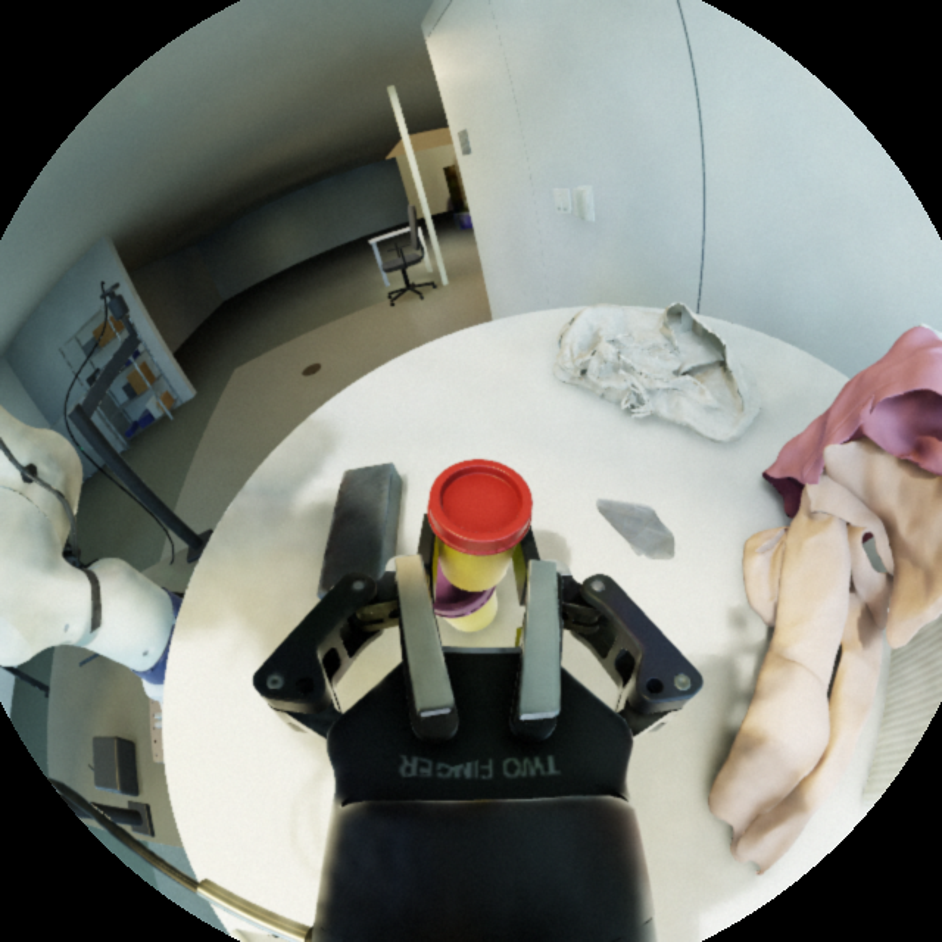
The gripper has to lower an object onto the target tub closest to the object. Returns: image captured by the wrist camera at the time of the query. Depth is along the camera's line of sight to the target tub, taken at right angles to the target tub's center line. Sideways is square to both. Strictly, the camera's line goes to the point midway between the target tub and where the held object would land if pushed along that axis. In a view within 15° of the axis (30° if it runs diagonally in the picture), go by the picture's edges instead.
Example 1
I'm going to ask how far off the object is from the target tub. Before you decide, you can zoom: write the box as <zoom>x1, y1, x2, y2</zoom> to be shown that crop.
<zoom>390, 460, 610, 680</zoom>
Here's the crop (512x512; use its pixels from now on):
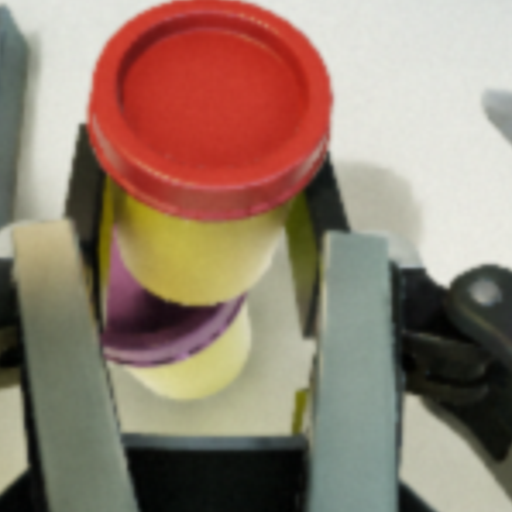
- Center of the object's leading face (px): (196, 233)
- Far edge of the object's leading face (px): (167, 170)
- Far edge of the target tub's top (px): (110, 185)
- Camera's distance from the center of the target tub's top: 20.2 cm
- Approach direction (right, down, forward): [0.19, 0.67, 0.72]
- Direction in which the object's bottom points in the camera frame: [-0.04, 0.66, 0.75]
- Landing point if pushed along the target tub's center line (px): (202, 250)
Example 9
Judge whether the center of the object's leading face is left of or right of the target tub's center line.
Right
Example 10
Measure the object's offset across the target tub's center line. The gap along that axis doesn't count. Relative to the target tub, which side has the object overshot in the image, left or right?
Right
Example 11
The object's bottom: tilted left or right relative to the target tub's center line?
Left
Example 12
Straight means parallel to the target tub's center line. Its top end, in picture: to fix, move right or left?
left
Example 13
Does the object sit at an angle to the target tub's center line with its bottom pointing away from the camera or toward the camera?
Away
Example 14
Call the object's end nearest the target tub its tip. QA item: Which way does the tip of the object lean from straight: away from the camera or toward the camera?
The tip leans 7.1° away from the camera.
